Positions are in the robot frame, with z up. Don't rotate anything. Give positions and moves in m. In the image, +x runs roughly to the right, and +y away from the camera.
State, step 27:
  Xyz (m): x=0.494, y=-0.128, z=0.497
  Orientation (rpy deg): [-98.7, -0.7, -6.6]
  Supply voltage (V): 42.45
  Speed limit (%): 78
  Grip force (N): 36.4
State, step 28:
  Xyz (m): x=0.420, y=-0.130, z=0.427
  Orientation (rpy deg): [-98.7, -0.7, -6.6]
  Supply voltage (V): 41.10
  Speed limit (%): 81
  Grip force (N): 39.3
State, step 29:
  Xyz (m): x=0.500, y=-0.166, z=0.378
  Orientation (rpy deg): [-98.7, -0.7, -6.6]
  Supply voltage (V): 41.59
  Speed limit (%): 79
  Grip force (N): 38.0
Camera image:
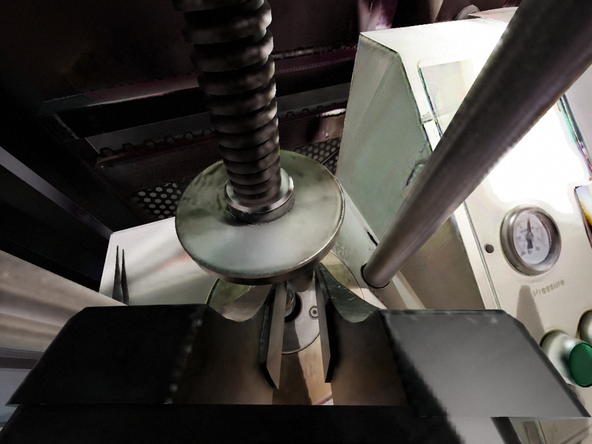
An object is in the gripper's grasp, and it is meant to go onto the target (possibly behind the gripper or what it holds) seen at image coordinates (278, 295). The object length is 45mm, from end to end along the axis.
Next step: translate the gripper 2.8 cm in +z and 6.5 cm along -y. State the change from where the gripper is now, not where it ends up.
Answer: x=0.000, y=-0.065, z=0.028

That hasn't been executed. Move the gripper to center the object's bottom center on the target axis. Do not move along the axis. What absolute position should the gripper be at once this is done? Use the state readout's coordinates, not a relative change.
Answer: x=0.483, y=-0.172, z=0.378

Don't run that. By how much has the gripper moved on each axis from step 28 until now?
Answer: x=0.080, y=-0.036, z=-0.049
